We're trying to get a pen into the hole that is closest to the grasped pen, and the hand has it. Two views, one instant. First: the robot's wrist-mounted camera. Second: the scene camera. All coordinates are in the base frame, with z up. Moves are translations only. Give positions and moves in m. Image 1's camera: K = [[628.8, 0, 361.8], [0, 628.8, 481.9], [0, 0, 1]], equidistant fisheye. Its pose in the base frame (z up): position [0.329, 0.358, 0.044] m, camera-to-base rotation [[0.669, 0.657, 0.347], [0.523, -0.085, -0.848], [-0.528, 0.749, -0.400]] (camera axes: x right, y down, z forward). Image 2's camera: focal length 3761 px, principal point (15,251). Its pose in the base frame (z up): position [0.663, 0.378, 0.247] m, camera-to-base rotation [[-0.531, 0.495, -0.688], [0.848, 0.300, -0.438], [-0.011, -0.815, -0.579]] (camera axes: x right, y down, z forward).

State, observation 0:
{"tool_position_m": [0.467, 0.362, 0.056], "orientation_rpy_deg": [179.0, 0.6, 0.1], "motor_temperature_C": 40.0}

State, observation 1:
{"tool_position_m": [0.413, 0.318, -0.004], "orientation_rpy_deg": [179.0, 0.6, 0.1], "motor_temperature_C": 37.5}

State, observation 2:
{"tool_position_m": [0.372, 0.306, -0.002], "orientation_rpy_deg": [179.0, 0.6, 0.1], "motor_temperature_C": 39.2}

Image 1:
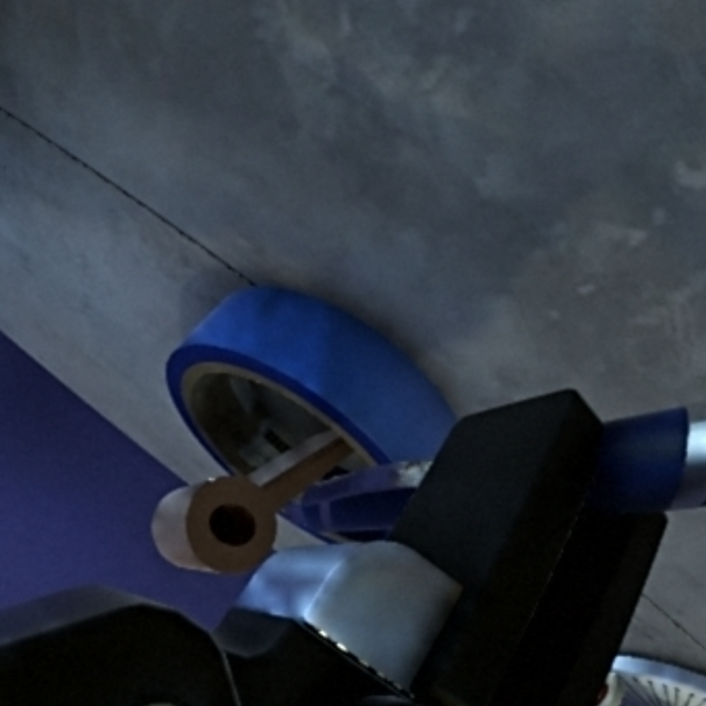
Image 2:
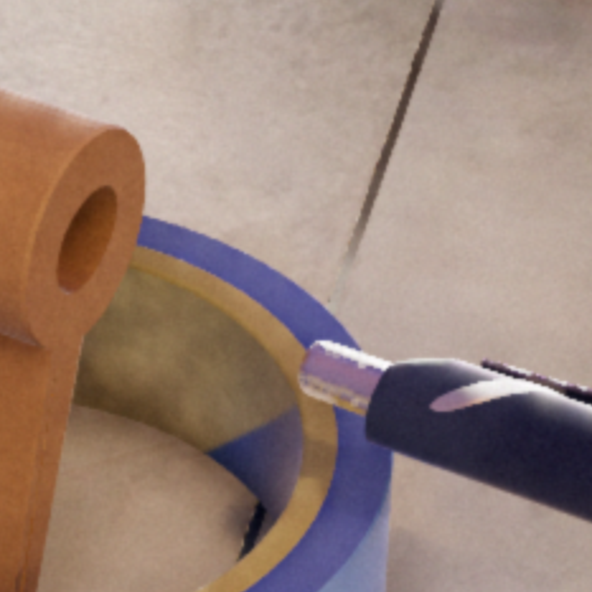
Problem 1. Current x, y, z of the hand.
[0.372, 0.306, -0.002]
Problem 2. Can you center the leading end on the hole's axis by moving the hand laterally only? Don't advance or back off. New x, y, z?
[0.370, 0.306, 0.003]
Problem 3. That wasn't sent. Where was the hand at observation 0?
[0.467, 0.362, 0.056]
